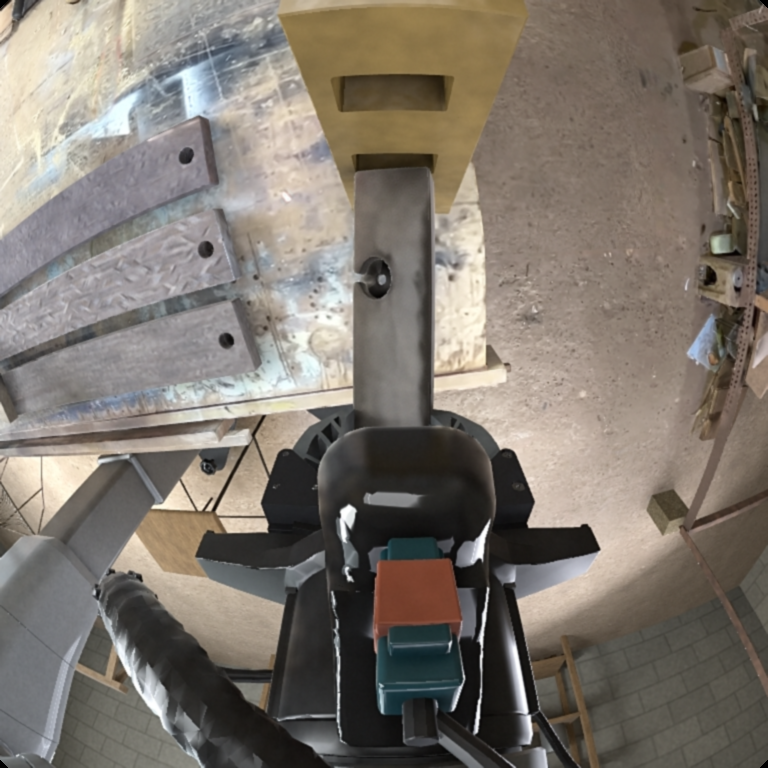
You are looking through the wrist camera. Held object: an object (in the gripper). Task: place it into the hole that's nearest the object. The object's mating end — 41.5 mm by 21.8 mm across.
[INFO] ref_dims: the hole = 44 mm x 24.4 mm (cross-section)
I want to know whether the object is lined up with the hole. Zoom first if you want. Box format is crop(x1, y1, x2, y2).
crop(210, 80, 530, 400)
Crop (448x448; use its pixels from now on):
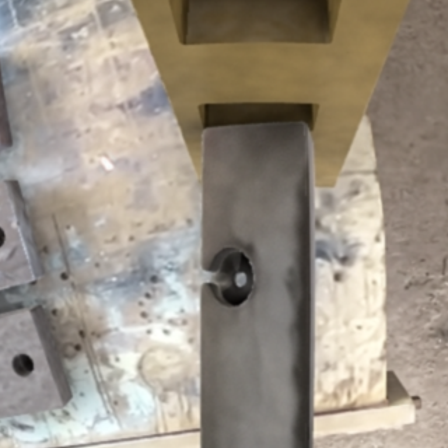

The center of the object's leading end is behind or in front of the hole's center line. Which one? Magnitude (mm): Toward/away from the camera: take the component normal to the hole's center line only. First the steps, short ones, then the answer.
Leading end at x=258, y=130, hole at x=258, y=117
Gap along the axis ≈ 1.3 mm
Pushed straight in, it lands at x=258, y=127
Its miss has a component of 10.7 px away from the viewer
Scale that way ≈ 1.1 px/mm
Offset = 10.7 / 1.1 = 9.7 mm
So: 9.7 mm behind

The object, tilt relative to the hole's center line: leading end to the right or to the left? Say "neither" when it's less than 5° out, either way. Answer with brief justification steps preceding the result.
Leading end at x=258, y=130
50 mm back along its center line: x=258, y=250
If it were straight, that would be at x=258, y=248
The difference has a component of 0.6 px to the right
At about 2.63 px/mm, that's 0.6 / 2.63 = 0.2 mm
Its tail end leans asin(0.2 / 50) = 0° that way
So: neither

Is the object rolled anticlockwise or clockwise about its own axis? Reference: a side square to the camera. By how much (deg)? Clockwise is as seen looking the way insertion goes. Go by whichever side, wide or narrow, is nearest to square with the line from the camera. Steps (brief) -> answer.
Across its leading end, its midline runs from x=210, y=135 to x=307, y=127
Square to the camera, that would run from x=208, y=131 to x=308, y=131
So it's rolled about 12° anticlockwise
So: 12° anticlockwise

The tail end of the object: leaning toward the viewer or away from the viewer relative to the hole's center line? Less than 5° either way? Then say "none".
none

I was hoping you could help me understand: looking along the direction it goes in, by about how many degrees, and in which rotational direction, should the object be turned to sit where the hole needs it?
12° clockwise

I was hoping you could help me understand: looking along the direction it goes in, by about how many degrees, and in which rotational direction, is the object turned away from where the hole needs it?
12° counterclockwise

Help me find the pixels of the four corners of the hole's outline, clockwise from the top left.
x=196, y=104, x=319, y=103, x=313, y=131, x=204, y=131

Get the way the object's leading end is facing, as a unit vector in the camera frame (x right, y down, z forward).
[0.00, -0.98, -0.18]

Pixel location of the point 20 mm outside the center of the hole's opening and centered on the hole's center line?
x=258, y=163

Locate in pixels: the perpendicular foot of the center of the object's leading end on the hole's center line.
x=258, y=120

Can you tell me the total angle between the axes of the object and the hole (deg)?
4
